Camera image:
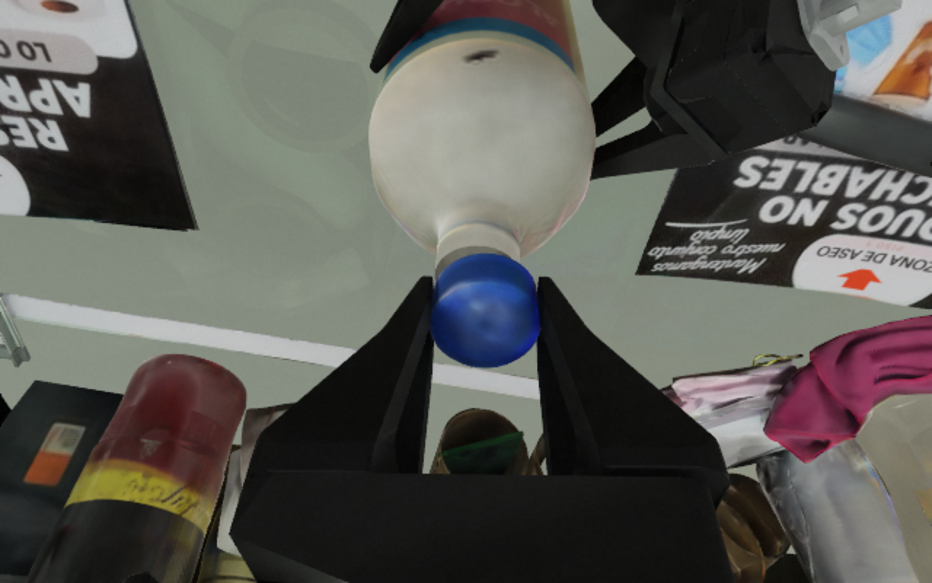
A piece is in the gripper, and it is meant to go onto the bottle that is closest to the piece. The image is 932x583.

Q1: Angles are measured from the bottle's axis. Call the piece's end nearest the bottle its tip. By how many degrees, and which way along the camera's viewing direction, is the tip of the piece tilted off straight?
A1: 8° away from the camera
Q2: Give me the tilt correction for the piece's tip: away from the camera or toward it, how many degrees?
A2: Toward the camera, 8°
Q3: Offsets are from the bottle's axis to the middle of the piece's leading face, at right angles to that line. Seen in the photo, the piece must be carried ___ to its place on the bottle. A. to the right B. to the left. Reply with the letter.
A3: B
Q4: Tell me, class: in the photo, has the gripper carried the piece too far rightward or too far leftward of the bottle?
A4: It has carried it too far rightward.
